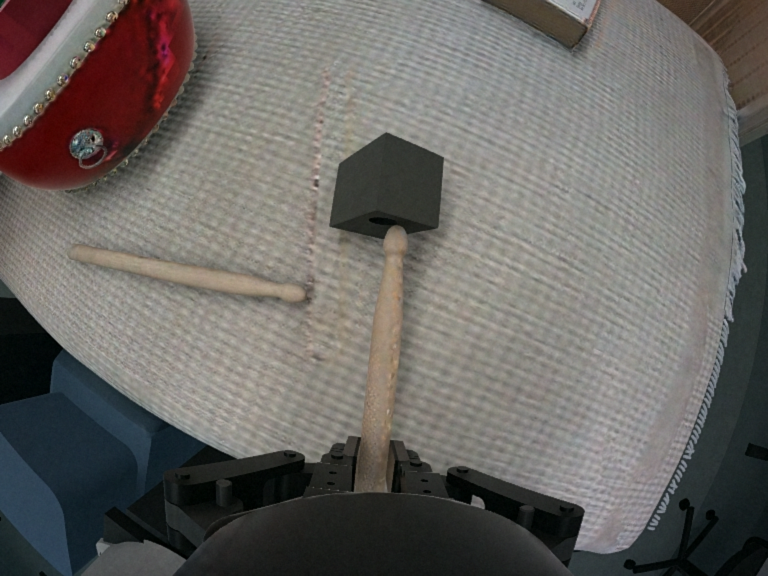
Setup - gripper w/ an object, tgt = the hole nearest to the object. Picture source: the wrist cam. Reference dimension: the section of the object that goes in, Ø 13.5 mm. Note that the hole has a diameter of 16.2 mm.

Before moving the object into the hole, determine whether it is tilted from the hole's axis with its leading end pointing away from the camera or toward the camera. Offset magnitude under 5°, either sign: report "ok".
away
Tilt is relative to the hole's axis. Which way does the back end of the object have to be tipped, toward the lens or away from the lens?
Away from the lens
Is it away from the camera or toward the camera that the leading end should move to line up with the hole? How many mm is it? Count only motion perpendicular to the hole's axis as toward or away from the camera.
Can't tell exactly from this view: probably between 8.0 mm toward and 2.0 mm away. I'd look again from closer, or from another side.
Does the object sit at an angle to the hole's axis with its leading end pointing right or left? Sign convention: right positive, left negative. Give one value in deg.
-1
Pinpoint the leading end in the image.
(397, 226)
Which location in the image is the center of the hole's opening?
(383, 221)
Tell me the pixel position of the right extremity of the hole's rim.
(397, 223)
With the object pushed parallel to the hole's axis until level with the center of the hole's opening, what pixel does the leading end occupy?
(397, 224)
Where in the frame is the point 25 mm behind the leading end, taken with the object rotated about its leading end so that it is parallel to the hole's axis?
(392, 270)
